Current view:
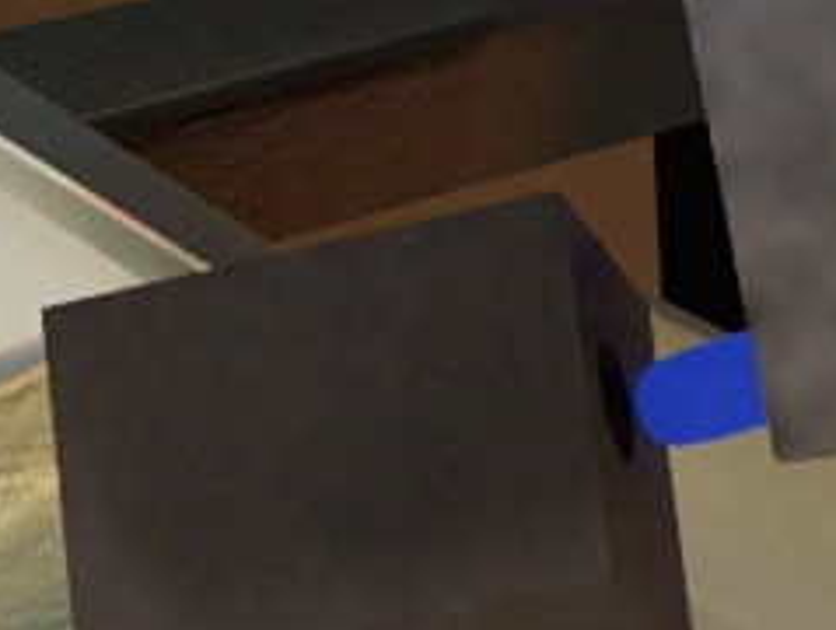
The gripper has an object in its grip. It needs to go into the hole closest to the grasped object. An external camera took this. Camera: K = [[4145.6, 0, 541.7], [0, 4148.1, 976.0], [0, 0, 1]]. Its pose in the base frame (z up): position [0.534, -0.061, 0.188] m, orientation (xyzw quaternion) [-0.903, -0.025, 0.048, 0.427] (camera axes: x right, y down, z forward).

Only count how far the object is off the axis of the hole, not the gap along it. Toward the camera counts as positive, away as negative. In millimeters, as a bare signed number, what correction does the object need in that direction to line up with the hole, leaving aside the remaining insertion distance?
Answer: 3.1
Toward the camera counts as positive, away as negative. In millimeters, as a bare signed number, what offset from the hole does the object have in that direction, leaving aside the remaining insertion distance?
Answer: -3.1
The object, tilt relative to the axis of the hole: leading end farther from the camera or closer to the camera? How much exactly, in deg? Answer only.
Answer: 1 deg farther
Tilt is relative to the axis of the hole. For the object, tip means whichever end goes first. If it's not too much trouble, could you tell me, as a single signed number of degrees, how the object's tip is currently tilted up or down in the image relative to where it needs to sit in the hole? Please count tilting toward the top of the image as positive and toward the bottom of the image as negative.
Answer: -4°
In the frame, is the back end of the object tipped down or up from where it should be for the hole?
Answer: up
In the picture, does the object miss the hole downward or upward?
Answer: It misses downward in the picture.
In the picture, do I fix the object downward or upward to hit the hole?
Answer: Fix it upward in the picture.
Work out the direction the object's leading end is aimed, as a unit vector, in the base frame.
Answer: [-0.96, -0.02, -0.29]
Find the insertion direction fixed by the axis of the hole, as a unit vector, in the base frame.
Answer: [-0.97, 0.00, -0.23]
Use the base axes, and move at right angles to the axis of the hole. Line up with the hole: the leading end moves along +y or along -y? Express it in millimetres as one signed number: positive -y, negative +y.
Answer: 2.1
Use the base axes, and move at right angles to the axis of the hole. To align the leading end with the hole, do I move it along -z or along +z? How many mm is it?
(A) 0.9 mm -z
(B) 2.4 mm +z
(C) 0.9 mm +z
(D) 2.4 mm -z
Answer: B
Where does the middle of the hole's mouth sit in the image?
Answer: (616, 400)
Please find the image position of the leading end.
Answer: (643, 410)
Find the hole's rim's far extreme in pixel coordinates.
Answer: (629, 398)
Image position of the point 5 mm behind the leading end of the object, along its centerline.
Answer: (713, 390)
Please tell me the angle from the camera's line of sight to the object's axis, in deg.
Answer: 78
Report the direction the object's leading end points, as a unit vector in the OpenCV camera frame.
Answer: [-0.93, 0.23, 0.27]
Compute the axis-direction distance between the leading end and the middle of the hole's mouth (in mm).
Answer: 1.0
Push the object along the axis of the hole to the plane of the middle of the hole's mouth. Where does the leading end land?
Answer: (628, 414)
